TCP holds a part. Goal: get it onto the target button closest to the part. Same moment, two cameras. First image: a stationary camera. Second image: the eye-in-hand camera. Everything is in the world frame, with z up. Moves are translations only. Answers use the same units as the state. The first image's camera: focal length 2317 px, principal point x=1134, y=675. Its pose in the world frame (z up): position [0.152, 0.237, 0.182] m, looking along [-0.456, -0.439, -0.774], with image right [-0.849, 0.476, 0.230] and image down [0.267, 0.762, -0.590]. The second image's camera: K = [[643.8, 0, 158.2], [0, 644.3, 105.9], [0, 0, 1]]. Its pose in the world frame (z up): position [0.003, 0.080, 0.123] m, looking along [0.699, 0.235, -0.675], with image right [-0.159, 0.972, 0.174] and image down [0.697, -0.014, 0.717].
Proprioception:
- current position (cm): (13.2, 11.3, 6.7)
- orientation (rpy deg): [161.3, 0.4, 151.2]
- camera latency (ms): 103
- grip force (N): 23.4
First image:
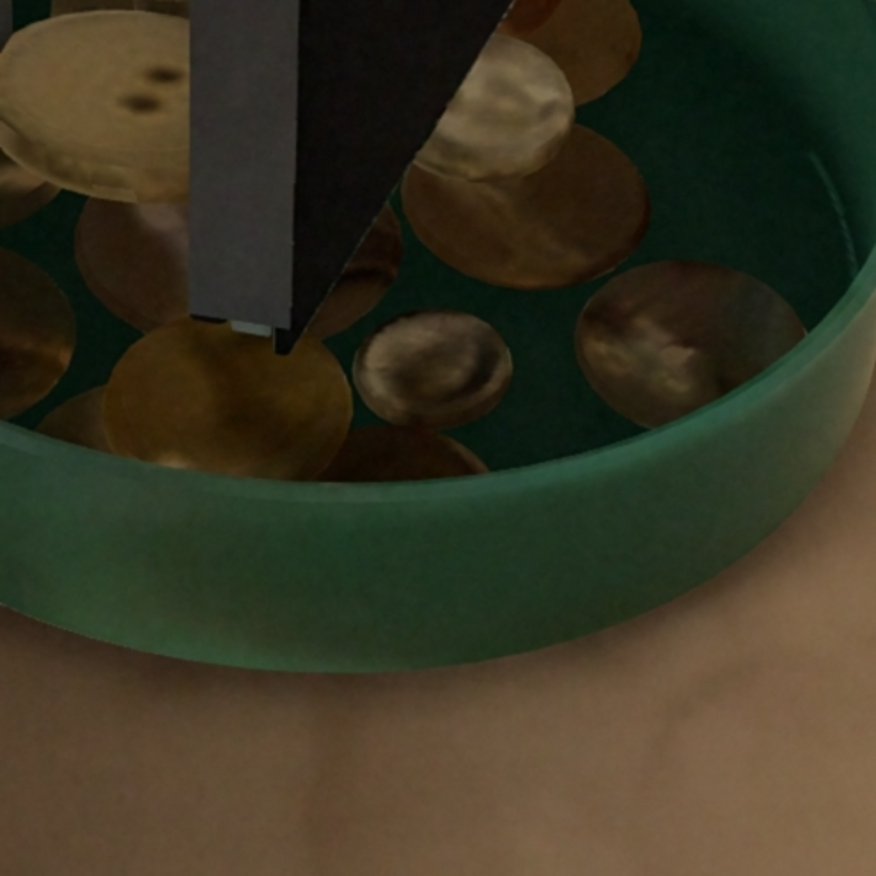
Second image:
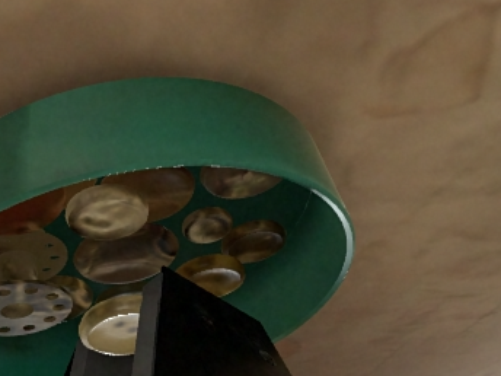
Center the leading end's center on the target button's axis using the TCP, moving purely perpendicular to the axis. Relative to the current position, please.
(-0.6, 0.1, 0.0)
